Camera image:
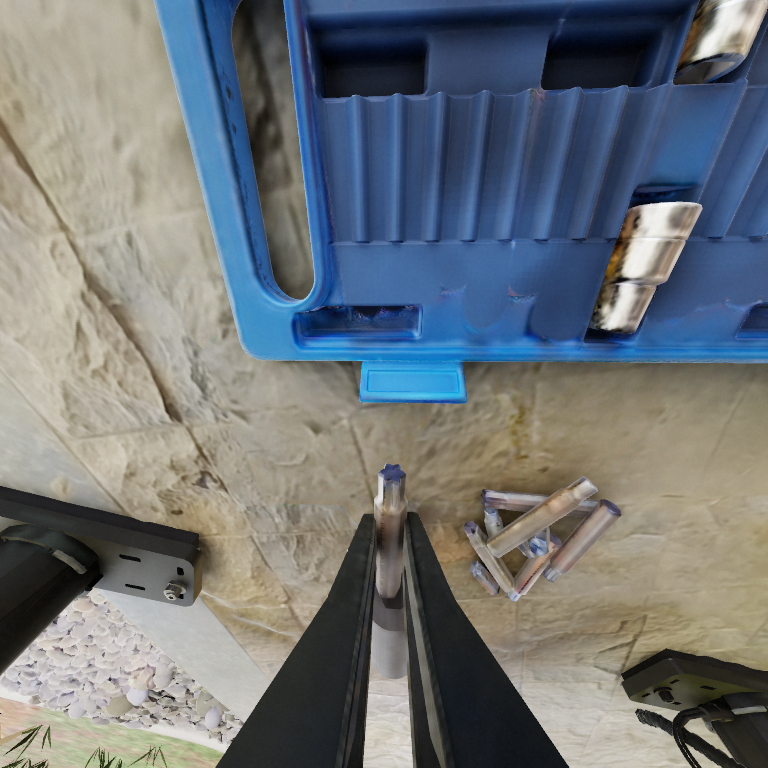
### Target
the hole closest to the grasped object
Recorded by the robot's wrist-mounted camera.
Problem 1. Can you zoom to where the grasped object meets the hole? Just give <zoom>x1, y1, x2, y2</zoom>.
<zoom>340, 500, 450, 610</zoom>
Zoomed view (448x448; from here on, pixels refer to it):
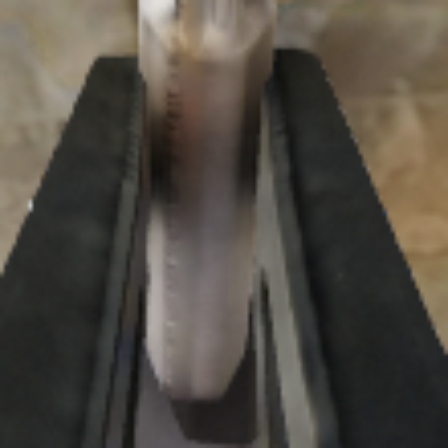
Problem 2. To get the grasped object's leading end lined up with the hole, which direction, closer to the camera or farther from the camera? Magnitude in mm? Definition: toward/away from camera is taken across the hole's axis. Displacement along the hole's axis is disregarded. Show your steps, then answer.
Leading end at [194, 349], hole at [220, 374]
Gap along the axis ≈ 0.8 mm
Pushed straight in, it lands at [194, 353]
Its miss has a component of 19.8 px farther from the camera
Scale that way ≈ 10.63 px/mm
Offset = 19.8 / 10.63 = 1.9 mm
Answer: 1.9 mm closer
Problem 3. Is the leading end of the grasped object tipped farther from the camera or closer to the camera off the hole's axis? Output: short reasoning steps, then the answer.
If it were straight, the grasped object would be seen about 27° from end-on
It's seen about 21° from end-on
Its back end leans 27 - 21 = 6° closer to the camera, so its leading end points farther from the camera
Answer: Farther
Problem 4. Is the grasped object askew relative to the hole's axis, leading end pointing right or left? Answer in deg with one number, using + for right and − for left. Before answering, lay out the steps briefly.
Leading end at [194, 349]
50 mm back along its center line: [205, 83]
If it were straight, that would be at [193, 26]
The difference has a component of 12.6 px right
At about 11.56 px/mm, that's 12.6 / 11.56 = 1.1 mm
Its back end leans asin(1.1 / 50) = 1° that way, so its leading end points left
Answer: -1
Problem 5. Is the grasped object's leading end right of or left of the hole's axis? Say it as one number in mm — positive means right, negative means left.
-2.9
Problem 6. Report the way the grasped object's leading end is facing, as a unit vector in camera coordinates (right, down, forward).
[-0.01, 0.86, 0.51]
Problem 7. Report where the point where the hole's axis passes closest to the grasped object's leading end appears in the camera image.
[220, 369]
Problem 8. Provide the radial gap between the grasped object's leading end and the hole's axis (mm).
3.4
